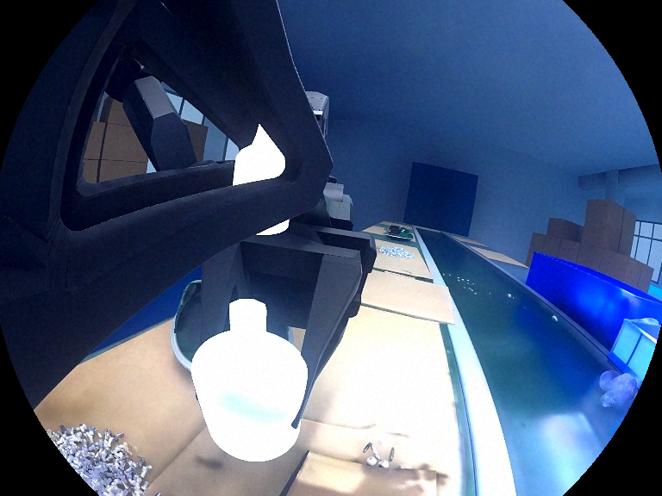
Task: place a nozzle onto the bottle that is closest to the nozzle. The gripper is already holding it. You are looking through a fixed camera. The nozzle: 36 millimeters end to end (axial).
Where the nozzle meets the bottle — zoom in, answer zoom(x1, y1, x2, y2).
zoom(120, 70, 420, 370)
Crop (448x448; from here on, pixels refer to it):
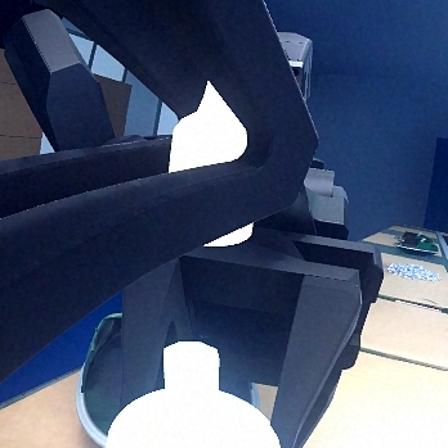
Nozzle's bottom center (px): (208,227)
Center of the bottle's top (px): (191,353)
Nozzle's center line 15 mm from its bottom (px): (216,150)
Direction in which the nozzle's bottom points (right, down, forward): [-0.20, 0.88, 0.44]
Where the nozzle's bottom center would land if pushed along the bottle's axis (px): (200,359)
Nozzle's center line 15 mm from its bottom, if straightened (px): (218,149)
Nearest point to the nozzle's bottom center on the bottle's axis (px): (198,224)
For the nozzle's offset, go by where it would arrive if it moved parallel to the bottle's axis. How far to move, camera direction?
2.5 mm away from the camera.
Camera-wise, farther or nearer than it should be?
Nearer
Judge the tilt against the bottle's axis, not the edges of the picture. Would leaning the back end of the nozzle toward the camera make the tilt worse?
Yes
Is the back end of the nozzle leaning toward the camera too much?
Yes
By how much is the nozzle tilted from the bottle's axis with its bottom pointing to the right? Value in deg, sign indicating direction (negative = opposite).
1
